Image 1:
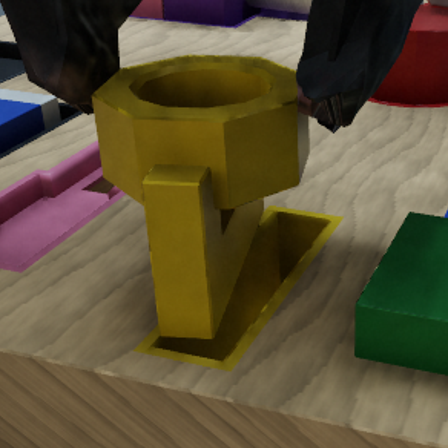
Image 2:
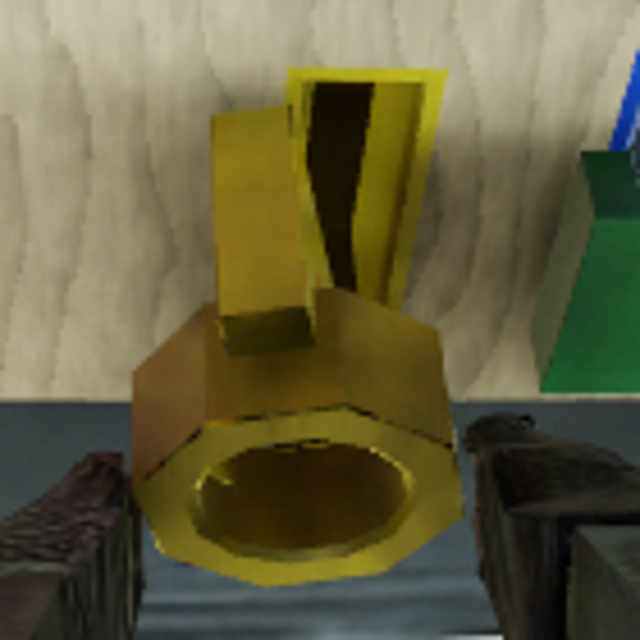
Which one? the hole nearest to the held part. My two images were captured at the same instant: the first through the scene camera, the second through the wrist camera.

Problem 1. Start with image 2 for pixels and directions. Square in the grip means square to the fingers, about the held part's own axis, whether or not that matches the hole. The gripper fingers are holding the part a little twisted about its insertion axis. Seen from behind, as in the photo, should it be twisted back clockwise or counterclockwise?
Clockwise
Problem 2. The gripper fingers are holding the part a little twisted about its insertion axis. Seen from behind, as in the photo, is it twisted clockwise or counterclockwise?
Counterclockwise
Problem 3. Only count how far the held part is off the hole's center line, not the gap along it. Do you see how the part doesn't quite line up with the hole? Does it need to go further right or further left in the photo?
It needs to go further right.
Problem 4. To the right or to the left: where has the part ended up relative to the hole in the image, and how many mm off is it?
To the left, 5.3 mm
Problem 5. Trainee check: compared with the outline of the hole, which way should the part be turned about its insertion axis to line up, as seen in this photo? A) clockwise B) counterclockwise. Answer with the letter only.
A
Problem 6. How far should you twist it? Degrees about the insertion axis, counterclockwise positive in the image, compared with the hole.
-14
